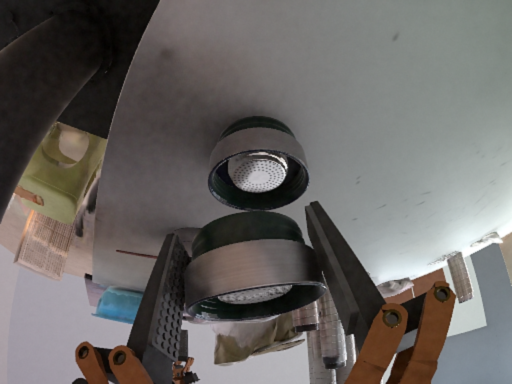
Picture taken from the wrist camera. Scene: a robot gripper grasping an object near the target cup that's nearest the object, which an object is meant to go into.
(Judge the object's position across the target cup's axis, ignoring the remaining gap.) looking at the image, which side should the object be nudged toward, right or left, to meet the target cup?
right
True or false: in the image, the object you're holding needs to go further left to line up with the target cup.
False
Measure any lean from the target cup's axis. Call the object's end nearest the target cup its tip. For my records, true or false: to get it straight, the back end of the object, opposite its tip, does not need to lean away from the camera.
False
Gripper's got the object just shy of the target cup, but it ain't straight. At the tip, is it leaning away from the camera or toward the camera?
Away
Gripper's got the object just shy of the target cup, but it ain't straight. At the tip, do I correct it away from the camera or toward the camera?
Toward
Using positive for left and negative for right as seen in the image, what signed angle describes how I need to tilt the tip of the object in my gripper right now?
-6.7°
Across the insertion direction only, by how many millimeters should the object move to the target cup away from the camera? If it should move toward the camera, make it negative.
+5 mm
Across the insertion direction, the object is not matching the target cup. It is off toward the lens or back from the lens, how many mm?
Toward the lens, 5 mm.
